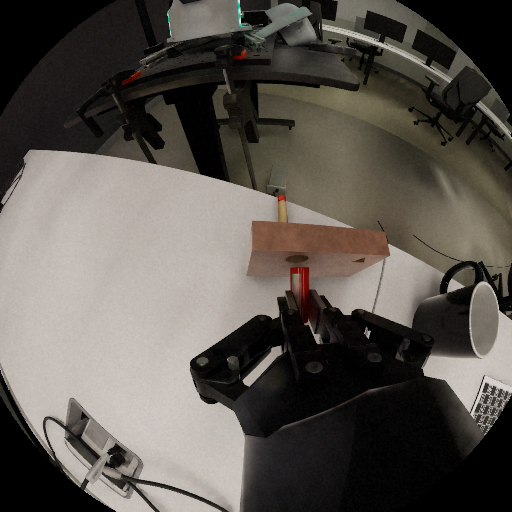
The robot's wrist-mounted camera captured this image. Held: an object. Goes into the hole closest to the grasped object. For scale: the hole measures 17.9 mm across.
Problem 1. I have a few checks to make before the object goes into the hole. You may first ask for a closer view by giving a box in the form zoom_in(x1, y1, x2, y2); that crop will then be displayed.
zoom_in(250, 240, 350, 340)
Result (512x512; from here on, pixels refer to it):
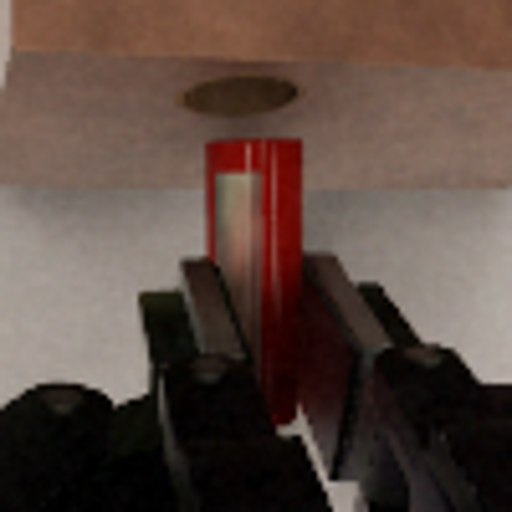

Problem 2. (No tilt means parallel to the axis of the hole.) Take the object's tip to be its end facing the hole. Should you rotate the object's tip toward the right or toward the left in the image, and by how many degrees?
Toward the left, 3°

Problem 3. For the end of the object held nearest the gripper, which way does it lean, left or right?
left

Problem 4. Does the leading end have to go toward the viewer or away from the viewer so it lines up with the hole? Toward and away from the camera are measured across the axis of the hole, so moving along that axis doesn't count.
toward

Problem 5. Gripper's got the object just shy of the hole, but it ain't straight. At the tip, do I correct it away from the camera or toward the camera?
Away

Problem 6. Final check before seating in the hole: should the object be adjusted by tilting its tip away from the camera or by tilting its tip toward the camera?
It should be adjusted by tilting its tip 15° away from the camera.

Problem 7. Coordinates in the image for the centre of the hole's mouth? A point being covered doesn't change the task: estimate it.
(239,96)

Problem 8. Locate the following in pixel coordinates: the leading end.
(253,140)

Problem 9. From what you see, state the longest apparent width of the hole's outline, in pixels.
115 px

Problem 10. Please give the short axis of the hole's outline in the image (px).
37 px

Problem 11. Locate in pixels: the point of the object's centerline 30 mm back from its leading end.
(254,324)

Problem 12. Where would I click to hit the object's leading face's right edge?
(302,139)

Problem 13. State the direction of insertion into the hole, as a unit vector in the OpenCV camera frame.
[0.00, -0.94, 0.34]

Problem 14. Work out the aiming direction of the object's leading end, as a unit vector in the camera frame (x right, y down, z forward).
[-0.01, -1.00, 0.08]

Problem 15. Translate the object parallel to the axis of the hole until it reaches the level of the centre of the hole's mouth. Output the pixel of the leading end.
(251,115)

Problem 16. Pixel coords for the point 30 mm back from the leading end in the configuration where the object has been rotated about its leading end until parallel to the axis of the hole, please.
(263,325)
